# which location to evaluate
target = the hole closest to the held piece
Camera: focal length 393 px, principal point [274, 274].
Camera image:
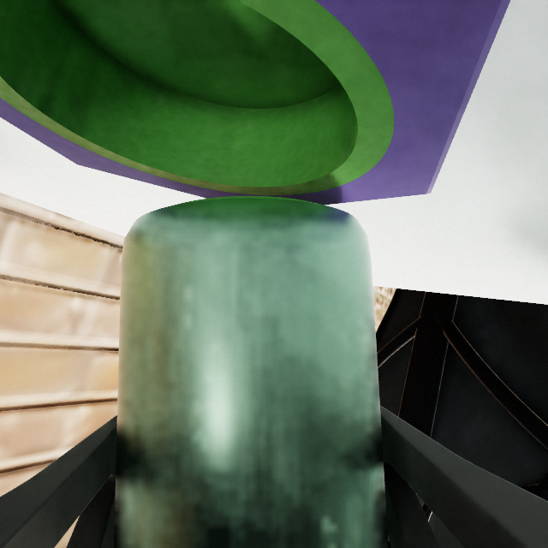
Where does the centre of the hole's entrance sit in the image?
[182, 119]
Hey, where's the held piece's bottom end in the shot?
[248, 226]
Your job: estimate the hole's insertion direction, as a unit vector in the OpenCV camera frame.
[0.18, -0.98, 0.13]
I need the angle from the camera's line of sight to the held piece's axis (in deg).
76
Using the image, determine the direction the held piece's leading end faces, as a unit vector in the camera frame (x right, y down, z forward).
[-0.03, -0.99, 0.13]
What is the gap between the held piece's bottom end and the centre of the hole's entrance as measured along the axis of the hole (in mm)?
10.8
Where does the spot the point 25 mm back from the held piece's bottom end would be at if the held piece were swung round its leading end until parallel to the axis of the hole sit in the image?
[230, 314]
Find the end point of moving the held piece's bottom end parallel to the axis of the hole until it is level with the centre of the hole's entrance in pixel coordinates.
[255, 189]
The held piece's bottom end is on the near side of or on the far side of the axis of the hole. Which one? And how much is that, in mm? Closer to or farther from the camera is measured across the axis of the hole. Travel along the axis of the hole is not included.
30.9 mm to the far side
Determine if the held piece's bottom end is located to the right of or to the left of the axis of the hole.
Right
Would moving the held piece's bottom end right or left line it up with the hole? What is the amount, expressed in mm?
19.6 mm left
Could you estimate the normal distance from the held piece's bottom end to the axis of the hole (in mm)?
36.6
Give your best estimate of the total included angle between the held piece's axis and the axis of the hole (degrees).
12
